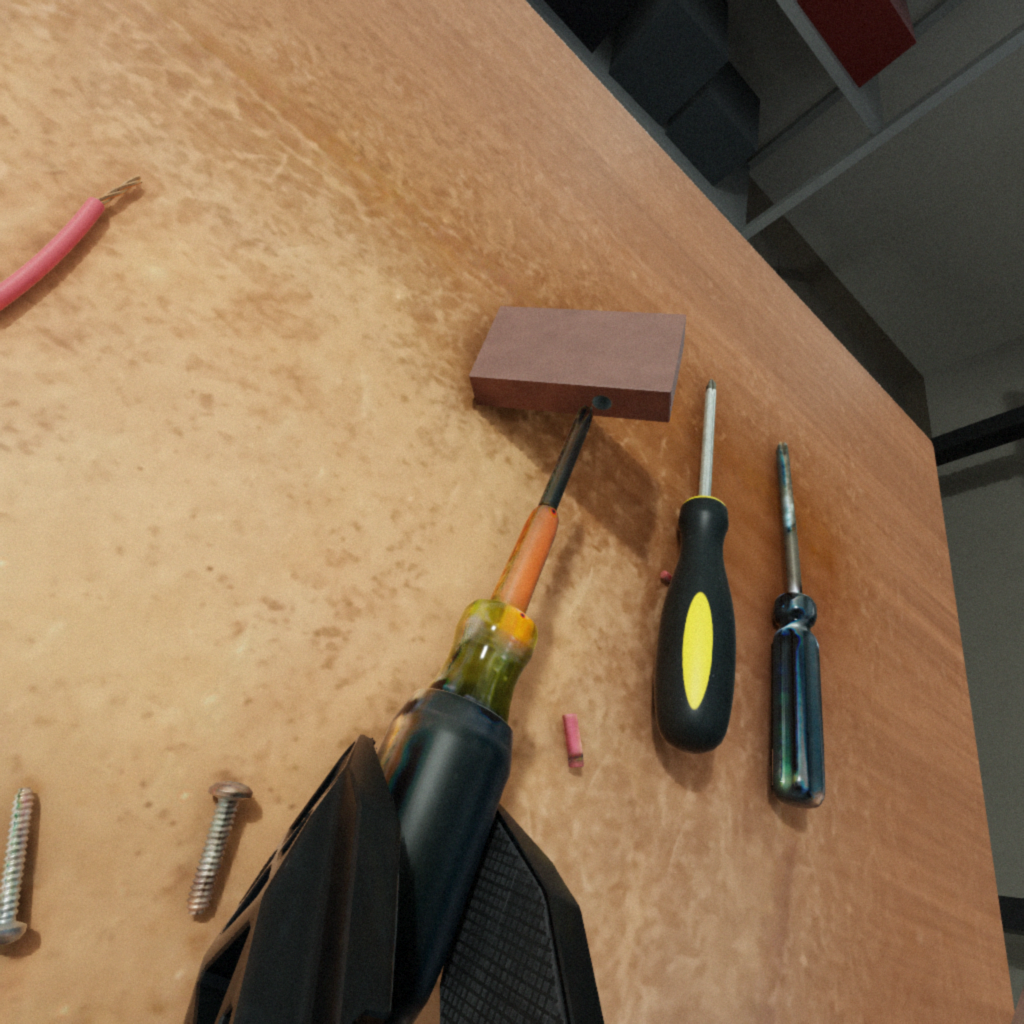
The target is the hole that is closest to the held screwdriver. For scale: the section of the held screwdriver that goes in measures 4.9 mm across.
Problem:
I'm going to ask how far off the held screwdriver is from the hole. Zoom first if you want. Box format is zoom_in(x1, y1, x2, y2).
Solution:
zoom_in(520, 350, 660, 490)
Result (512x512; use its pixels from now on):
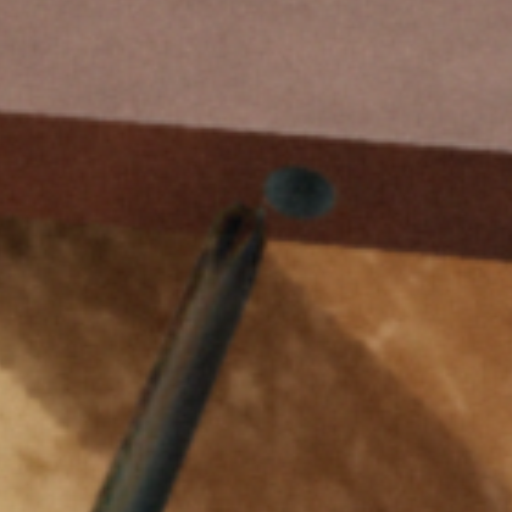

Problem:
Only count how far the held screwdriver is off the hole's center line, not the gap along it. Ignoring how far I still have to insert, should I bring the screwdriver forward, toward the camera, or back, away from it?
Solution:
I should bring it back.

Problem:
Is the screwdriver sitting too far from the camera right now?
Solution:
No

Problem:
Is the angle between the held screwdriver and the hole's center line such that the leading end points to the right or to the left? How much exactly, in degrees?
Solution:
Right, 5°

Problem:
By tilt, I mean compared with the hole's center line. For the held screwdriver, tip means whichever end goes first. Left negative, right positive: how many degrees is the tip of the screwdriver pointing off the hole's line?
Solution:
5°

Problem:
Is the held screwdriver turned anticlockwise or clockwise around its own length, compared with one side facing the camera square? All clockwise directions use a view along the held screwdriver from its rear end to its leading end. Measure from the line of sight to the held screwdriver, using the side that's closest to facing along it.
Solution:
Anticlockwise
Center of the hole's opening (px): [299, 193]
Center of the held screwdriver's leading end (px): [249, 213]
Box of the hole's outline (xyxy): [265, 167, 334, 217]
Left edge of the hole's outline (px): [265, 184]
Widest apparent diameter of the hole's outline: 69 px
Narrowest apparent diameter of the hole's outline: 49 px
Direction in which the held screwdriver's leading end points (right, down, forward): [0.35, -0.77, 0.53]
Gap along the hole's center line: 6.3 mm
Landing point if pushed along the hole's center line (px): [266, 155]
